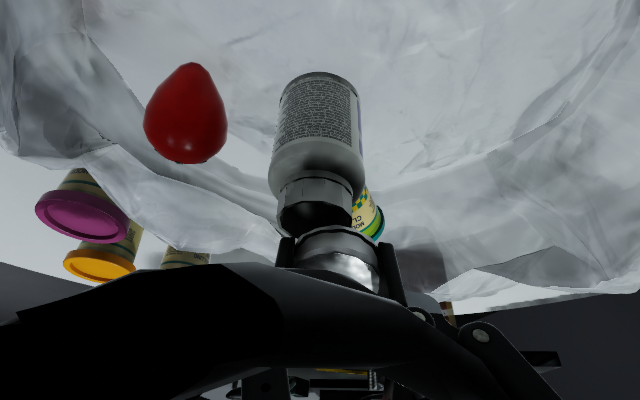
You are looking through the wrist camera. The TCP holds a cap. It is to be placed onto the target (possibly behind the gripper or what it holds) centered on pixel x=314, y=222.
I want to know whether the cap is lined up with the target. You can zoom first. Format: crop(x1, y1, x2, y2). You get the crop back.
crop(260, 160, 440, 340)
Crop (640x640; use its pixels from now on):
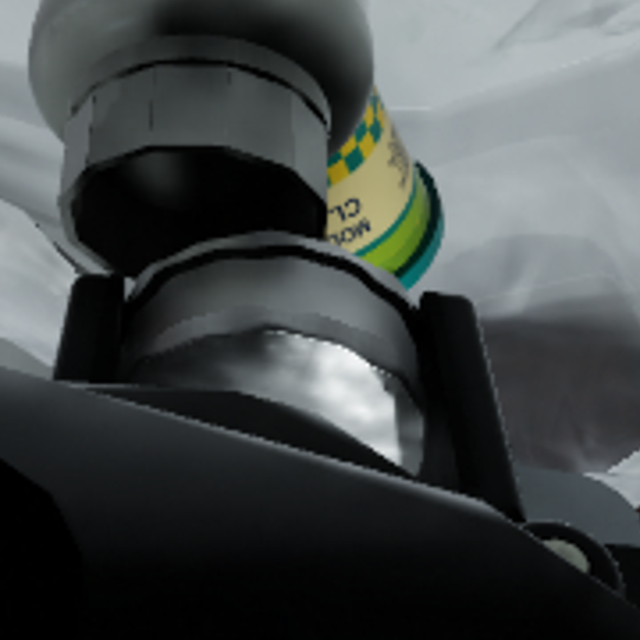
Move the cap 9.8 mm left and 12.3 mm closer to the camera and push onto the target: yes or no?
No. Swing the cap's tail end 17° farther from the camera, pivoting on its leading end. Then make that move, and push it straight on.
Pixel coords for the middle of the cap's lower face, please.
[268, 350]
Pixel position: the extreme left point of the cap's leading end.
[110, 342]
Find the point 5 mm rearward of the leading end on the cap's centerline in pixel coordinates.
[267, 379]
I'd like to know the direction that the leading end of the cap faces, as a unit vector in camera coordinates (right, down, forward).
[0.06, -0.60, 0.80]
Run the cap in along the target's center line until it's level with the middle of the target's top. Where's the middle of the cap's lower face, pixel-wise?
[268, 275]
